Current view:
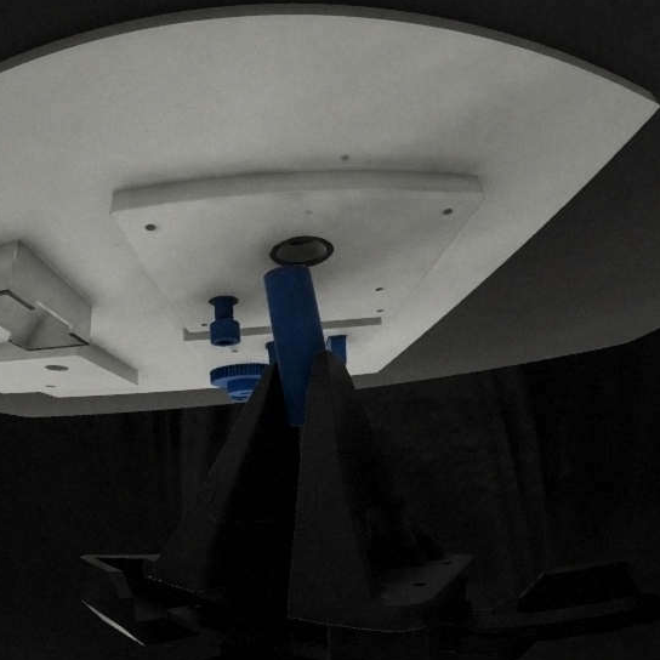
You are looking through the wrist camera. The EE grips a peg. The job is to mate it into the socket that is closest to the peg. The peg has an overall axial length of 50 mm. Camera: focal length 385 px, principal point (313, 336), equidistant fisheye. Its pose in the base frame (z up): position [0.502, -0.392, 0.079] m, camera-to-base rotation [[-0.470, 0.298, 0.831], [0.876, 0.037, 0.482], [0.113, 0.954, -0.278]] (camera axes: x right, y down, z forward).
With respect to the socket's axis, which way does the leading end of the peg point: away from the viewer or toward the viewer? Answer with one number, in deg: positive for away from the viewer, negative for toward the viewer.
-6
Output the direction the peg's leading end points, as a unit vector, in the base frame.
[-0.07, -0.11, -0.99]
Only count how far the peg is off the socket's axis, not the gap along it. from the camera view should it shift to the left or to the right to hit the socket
to the right
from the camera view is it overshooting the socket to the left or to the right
to the left
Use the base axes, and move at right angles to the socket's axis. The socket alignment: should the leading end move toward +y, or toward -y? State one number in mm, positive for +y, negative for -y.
5
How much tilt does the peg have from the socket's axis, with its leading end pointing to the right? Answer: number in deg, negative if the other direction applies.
-4
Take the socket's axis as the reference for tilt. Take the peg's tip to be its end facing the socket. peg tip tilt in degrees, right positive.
-4
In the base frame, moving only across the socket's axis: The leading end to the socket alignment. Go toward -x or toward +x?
-x
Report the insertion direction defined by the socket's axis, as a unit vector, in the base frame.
[0.00, 0.00, -1.00]
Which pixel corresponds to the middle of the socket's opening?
(301, 252)
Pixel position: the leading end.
(286, 273)
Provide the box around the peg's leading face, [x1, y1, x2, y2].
[263, 263, 310, 281]
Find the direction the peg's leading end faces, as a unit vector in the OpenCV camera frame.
[-0.18, -0.97, 0.17]
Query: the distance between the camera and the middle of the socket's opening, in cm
13.3 cm
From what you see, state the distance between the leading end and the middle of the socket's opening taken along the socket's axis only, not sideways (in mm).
7
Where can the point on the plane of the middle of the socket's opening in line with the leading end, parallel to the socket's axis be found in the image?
(284, 254)
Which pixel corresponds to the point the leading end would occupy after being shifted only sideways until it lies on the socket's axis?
(303, 271)
